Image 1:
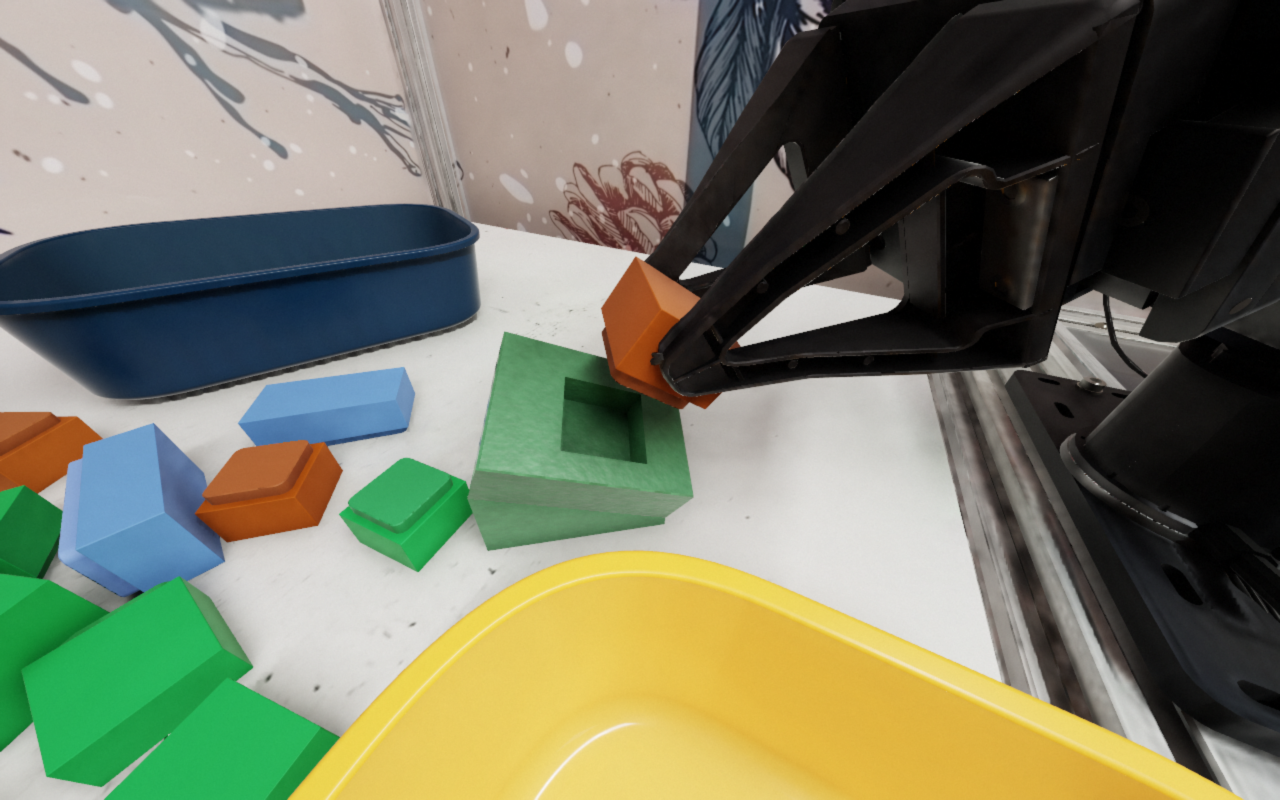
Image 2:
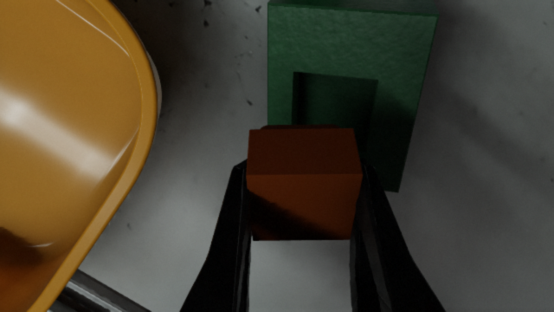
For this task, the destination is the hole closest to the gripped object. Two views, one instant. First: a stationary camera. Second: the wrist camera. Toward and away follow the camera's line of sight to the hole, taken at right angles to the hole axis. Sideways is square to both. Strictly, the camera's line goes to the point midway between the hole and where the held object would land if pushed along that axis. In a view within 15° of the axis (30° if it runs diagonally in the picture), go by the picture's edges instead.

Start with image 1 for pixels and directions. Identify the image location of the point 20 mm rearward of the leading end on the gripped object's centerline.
(682, 319)
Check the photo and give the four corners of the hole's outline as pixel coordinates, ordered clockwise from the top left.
(564, 376), (640, 394), (647, 464), (560, 450)
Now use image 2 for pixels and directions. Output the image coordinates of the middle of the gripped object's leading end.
(299, 153)
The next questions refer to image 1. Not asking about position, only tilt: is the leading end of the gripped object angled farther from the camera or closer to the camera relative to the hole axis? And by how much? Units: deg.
closer, 17°
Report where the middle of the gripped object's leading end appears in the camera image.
(641, 369)
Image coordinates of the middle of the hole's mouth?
(605, 419)
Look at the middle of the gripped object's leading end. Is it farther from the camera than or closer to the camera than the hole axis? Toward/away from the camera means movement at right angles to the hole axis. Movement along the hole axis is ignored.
closer
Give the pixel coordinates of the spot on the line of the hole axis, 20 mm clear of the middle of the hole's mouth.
(625, 389)
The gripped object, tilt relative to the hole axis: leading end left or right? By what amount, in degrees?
left, 4°
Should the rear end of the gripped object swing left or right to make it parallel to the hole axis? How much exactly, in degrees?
left, 4°
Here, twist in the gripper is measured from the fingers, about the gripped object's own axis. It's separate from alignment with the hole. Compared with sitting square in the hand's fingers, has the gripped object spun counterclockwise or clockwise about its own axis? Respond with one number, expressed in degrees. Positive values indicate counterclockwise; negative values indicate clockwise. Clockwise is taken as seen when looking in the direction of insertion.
0
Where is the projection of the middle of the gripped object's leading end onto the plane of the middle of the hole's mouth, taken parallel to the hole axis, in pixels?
(597, 432)
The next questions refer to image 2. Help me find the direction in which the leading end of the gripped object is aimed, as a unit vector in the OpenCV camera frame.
[0.00, -0.71, 0.71]
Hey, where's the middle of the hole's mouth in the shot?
(331, 113)
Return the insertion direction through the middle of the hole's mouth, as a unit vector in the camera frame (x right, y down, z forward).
[0.22, -0.53, 0.82]
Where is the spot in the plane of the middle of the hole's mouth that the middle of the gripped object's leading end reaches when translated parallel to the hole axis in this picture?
(315, 105)
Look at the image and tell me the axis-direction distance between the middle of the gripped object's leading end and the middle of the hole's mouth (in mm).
38.5 mm
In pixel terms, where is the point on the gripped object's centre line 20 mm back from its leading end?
(302, 199)
